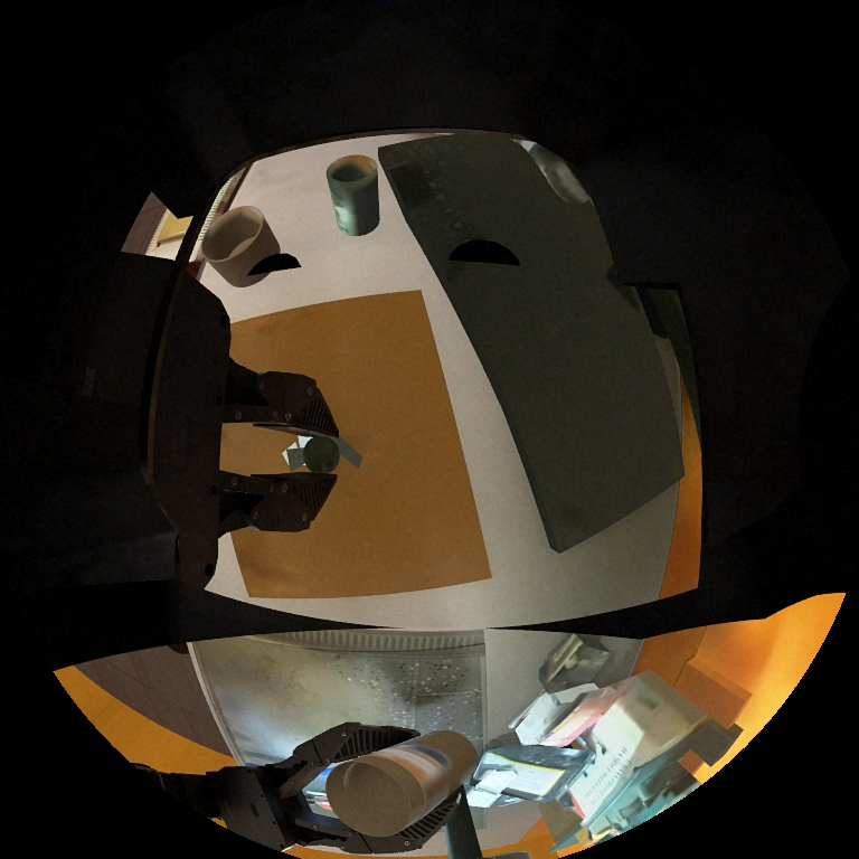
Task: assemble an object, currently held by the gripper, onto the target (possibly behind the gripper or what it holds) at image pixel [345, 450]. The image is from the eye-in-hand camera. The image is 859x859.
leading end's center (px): (323, 454)
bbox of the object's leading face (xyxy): [307, 436, 339, 473]
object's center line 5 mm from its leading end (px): (319, 455)
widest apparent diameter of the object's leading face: 38 px
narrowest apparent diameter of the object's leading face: 32 px
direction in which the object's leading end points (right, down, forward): [0.16, -0.01, 0.99]
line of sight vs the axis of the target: 10 degrees
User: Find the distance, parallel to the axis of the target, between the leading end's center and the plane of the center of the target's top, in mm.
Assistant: Can't tell exactly when looking along the axis: roughly 0 to 15 mm. A look from the side would help.
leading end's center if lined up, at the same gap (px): (343, 450)
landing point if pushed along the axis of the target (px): (325, 454)
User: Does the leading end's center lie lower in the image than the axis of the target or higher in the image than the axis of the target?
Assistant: lower
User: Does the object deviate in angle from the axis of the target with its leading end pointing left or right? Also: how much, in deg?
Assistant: Unclear from this view: probably between 10 degrees right and 38 degrees right. A closer look or another angle would help.
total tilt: 15 degrees
